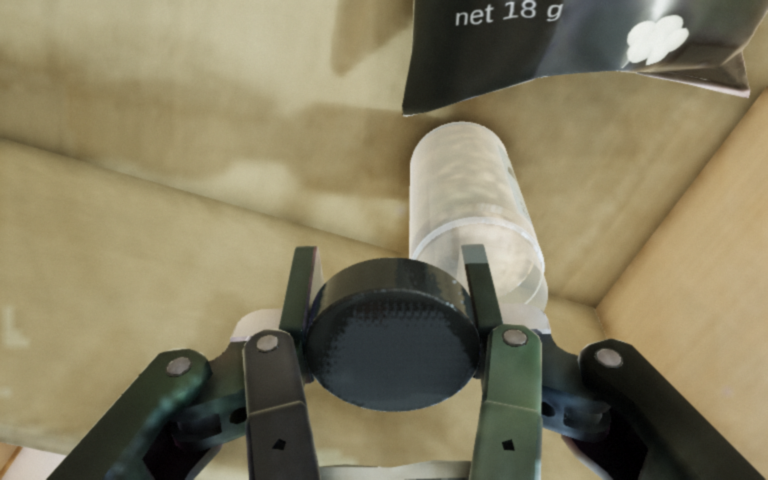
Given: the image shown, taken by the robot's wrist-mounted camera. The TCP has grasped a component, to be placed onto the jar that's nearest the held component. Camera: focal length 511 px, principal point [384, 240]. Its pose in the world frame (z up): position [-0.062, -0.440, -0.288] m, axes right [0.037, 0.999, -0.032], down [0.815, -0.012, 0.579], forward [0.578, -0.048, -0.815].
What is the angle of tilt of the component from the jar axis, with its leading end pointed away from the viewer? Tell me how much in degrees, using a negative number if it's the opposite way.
+1
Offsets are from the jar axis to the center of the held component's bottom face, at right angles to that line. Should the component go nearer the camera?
No
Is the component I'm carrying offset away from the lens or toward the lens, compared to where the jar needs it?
It's offset toward the lens.
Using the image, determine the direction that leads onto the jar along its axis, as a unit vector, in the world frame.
[0.00, 0.00, -1.00]
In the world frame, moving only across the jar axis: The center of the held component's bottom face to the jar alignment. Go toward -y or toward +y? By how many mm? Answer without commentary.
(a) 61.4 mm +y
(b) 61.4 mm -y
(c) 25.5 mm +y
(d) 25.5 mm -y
c
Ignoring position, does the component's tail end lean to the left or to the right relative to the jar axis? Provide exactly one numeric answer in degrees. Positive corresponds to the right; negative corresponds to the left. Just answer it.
+1
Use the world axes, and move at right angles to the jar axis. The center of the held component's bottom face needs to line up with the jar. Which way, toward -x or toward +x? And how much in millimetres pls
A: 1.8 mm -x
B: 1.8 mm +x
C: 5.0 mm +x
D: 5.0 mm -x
C
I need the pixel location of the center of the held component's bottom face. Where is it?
[392, 322]
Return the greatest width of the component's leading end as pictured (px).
165 px
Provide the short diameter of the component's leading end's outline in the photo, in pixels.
120 px
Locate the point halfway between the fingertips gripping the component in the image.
[391, 266]
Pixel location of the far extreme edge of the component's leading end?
[401, 377]
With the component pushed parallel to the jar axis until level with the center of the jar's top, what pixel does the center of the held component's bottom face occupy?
[393, 289]
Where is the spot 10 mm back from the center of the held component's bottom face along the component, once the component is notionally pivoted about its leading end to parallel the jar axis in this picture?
[392, 350]
